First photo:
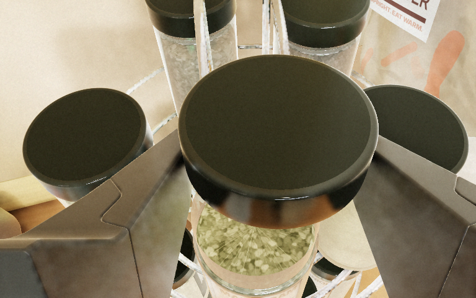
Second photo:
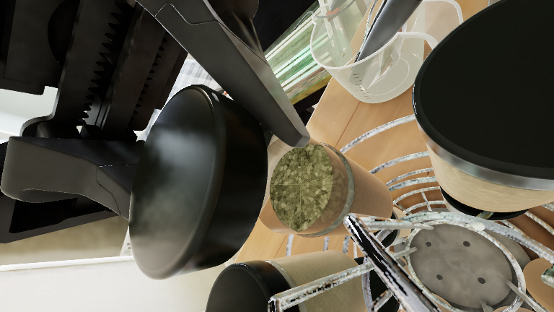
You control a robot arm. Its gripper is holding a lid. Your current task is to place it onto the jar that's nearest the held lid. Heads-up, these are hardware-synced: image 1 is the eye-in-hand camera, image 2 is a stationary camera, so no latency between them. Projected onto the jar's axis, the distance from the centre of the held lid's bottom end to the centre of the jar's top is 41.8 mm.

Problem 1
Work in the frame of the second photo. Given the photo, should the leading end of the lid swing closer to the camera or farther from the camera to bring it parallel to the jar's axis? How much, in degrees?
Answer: Closer, 4°
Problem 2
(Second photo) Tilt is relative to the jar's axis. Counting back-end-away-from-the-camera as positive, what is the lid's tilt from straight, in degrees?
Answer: -4 degrees
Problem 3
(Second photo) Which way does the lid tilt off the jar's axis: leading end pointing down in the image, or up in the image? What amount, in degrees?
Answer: Up, 4°
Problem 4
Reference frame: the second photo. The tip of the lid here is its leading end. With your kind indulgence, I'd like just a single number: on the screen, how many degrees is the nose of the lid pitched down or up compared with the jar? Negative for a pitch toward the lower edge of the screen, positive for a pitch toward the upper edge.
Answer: +4°
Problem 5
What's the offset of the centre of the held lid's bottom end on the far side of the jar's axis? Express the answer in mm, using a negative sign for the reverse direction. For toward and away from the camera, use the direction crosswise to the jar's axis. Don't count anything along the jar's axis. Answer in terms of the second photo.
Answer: 1.2
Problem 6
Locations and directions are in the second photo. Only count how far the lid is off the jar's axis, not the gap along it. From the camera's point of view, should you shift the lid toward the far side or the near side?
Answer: The near side
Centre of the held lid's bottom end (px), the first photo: (274, 148)
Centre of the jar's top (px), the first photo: (255, 225)
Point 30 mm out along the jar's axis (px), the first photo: (253, 180)
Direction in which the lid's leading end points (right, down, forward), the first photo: [0.03, 0.64, 0.77]
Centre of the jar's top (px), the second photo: (300, 184)
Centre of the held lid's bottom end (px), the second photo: (209, 177)
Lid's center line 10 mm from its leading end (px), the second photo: (173, 172)
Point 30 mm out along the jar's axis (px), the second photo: (248, 169)
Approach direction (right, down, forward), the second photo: [0.65, 0.28, 0.70]
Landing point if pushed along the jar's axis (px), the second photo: (295, 196)
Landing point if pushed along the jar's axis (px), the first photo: (270, 219)
